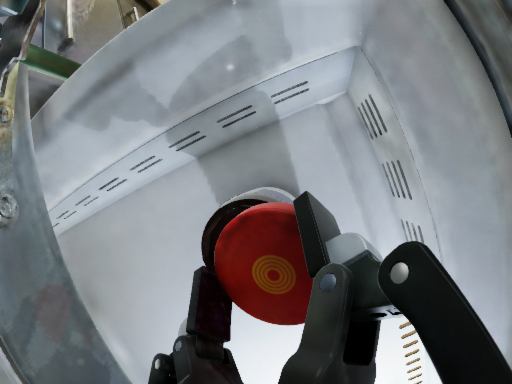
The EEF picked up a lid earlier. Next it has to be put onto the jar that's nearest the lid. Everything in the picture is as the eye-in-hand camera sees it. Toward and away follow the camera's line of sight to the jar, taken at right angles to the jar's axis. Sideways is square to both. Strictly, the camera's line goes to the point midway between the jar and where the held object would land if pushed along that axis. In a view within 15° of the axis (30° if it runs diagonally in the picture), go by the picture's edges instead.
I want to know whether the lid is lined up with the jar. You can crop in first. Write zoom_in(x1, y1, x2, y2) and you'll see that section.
zoom_in(160, 130, 410, 380)
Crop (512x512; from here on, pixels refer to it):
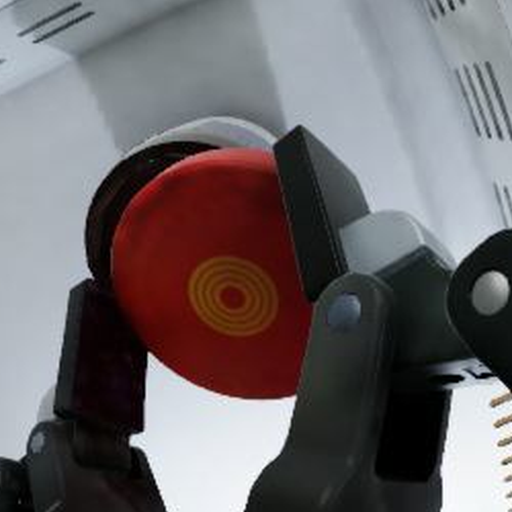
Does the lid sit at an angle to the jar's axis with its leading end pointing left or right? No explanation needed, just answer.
Right
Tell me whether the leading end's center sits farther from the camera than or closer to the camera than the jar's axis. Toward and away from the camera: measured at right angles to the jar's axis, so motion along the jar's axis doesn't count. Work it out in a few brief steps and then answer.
Leading end at (246, 275), jar at (180, 257)
Gap along the axis ≈ 15.9 mm
Pushed straight on, it lands at (251, 255)
Its miss has a component of 32.1 px closer to the camera
Scale that way ≈ 3.41 px/mm
Offset = 32.1 / 3.41 = 9.4 mm
Answer: Closer
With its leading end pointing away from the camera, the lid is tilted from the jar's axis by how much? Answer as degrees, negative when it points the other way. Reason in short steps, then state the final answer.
If it were straight, the lid would be seen about 21° from end-on
It's seen about 33° from end-on
Its rear end leans 33 - 21 = 12° farther from the camera, so its leading end points closer to the camera
Answer: -12
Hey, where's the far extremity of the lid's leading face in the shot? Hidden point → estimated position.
(202, 361)
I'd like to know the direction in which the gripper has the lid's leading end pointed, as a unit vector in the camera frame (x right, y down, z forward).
[0.36, -0.21, 0.91]
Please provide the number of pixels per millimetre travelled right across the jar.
3.6
